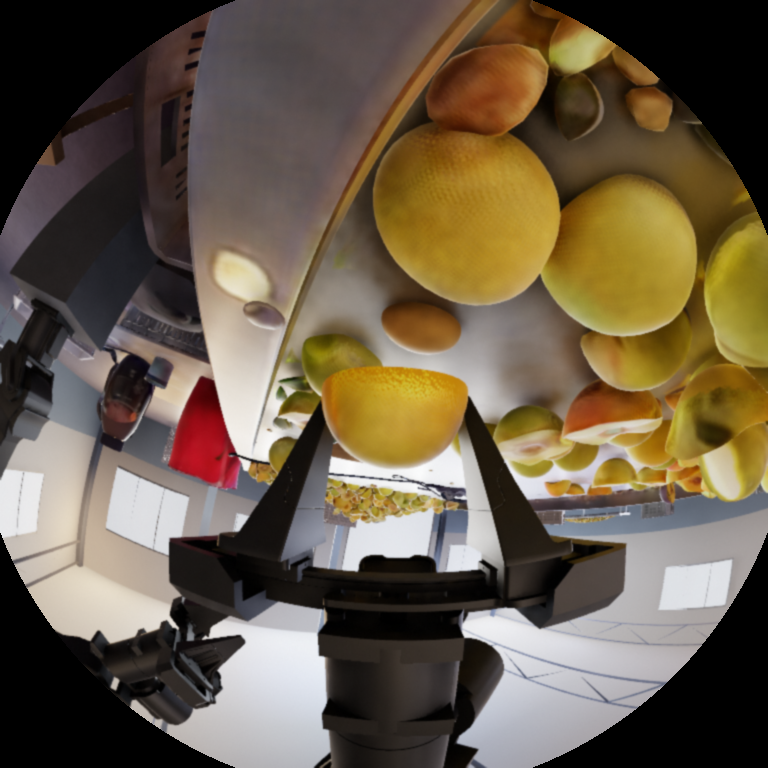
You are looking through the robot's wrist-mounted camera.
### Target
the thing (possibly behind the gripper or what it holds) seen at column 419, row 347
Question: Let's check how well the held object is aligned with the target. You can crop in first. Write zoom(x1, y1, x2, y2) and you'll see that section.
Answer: zoom(250, 250, 470, 470)
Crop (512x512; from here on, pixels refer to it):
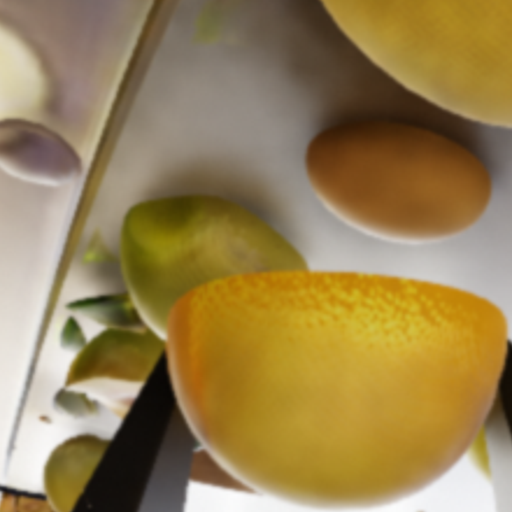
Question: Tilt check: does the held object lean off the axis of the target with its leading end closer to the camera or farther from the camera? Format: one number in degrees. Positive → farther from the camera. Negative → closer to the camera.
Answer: -1
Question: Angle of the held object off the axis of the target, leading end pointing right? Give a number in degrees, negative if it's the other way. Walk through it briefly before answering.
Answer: Leading end at [339, 337]
30 mm back along its center line: [334, 493]
If it were straight, that would be at [313, 490]
The difference has a component of 20.7 px right
At about 5.63 px/mm, that's 20.7 / 5.63 = 3.7 mm
Its back end leans asin(3.7 / 30) = 7° that way, so its leading end points left
=> -7
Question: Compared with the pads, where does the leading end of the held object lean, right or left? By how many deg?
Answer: 1° right
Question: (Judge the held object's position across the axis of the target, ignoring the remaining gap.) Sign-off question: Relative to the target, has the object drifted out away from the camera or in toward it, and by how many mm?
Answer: Out away from the camera, 9.8 mm
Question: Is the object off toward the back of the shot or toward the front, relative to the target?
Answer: Toward the back
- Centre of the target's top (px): [393, 226]
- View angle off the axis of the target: 57°
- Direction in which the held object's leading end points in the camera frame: [0.04, -0.91, 0.41]
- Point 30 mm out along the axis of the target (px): [374, 371]
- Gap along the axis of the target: 20.5 mm
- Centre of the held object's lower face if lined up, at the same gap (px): [381, 322]
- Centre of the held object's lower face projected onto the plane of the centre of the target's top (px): [353, 246]
